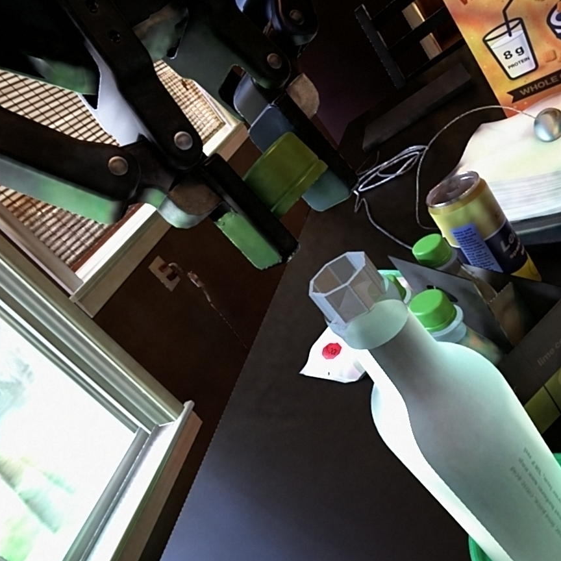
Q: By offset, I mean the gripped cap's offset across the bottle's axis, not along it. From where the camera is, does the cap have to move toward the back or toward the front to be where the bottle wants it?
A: front
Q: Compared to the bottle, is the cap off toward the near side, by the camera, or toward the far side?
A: Toward the far side, 3.3 mm.
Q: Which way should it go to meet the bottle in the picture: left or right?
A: Left
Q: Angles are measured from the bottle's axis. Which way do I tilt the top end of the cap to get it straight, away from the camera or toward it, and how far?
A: Toward the camera, 14 degrees
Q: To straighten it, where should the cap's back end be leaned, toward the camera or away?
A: It should be leaned toward the camera.
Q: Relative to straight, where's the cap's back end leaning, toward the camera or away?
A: It's leaning away from the camera.
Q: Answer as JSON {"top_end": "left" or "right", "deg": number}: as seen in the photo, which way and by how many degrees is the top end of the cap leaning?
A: {"top_end": "left", "deg": 9}
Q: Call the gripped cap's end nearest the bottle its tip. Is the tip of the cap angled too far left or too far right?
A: Too far right
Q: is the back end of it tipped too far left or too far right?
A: left
